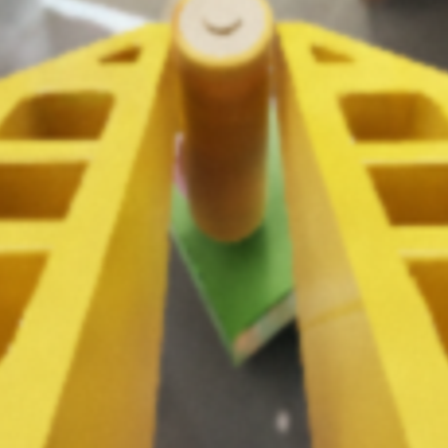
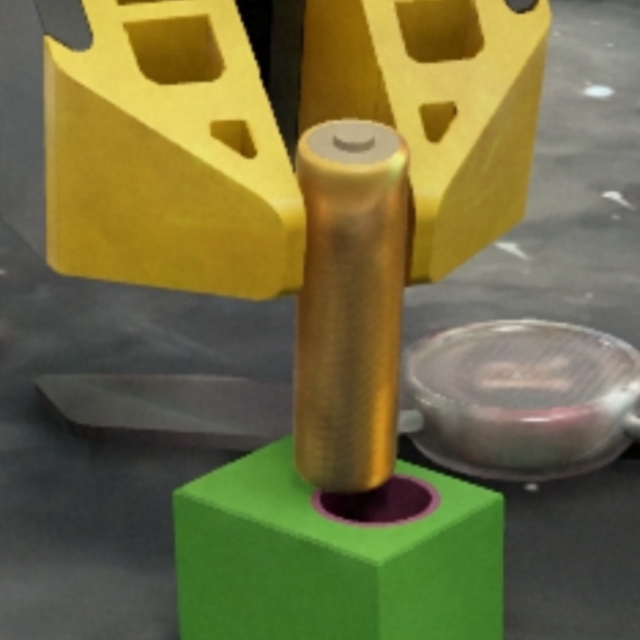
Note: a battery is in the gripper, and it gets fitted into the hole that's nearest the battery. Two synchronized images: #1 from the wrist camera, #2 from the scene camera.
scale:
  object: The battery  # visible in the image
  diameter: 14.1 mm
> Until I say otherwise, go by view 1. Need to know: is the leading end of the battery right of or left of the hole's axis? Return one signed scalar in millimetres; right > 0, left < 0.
1.2

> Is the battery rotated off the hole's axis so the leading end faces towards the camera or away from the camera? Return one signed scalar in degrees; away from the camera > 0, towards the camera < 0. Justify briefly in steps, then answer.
If it were straight, the battery would be seen about 15° from end-on
It's seen about 25° from end-on
Its upper end leans 25 - 15 = 10° away from the camera, so its leading end points towards the camera
=> -10

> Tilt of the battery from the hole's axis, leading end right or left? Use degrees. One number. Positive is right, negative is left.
-2

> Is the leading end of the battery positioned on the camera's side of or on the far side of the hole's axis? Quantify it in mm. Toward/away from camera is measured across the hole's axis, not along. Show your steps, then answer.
View 1: leading end at (227, 199), hole at (216, 157)
View 2: leading end at (344, 466), hole at (375, 498)
Let g be the gap along the axis, d the offset away from view 1's camera, and s the offset to the right in view 1
s ≈ 1.2 mm
In view 1 it looks -6.6 mm out along the axis: 0.31 g + 0.95 d - 0.01 s = -6.6
In view 2 it looks 4.5 mm out along the axis: 0.91 g - 0.39 d - 0.17 s = 4.5
Solving: g = 1.9 mm, d = -7.6 mm
=> 7.6 mm to the camera's side
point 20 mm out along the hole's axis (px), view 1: (212, 115)
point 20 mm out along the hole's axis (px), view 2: (373, 361)
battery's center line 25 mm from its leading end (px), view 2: (349, 308)
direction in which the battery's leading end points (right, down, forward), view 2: [-0.05, 0.80, 0.60]
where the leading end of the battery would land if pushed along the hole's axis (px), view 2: (345, 479)
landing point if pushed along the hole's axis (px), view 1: (227, 202)

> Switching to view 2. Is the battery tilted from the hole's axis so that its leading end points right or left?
left
